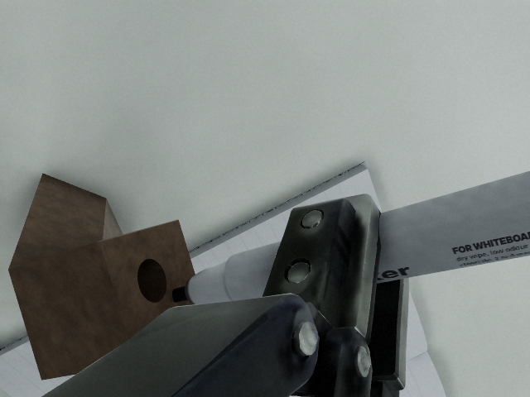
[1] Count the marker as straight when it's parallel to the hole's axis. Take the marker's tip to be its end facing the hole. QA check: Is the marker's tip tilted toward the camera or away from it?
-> The tip is tilted 6° away from the camera.
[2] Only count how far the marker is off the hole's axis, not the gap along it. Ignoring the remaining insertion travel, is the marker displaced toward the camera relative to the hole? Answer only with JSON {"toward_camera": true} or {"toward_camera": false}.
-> {"toward_camera": false}
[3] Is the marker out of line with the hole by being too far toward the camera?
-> No
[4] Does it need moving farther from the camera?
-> No.
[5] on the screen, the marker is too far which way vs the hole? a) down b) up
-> a
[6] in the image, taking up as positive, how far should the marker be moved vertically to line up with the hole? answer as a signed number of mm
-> +6.4 mm
